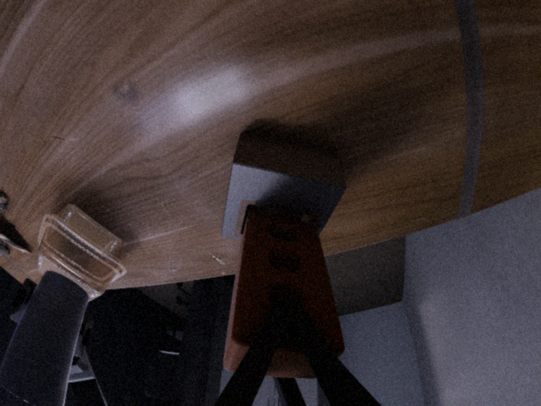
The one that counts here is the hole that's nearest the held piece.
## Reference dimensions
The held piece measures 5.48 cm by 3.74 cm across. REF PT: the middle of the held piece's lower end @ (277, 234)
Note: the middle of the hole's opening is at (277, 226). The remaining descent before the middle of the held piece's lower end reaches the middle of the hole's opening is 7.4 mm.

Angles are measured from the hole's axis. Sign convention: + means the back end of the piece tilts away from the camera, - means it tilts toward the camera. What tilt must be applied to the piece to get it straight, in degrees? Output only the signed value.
+14
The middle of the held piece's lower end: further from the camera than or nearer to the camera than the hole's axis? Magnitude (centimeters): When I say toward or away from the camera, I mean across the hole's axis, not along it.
Further, 0.17 cm
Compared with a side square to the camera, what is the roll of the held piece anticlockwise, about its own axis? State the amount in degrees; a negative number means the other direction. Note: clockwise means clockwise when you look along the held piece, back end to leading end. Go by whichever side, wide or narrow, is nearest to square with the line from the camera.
-17
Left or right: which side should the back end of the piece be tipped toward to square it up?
Left
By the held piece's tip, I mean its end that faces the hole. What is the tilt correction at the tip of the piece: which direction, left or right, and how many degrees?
Right, 2°
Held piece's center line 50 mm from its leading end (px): (278, 279)
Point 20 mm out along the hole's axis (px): (276, 245)
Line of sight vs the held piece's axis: 36°
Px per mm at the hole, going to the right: 1.2
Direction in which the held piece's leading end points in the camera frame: [0.00, -0.49, 0.87]
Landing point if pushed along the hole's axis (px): (277, 227)
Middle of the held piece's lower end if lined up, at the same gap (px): (276, 233)
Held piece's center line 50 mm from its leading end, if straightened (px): (275, 290)
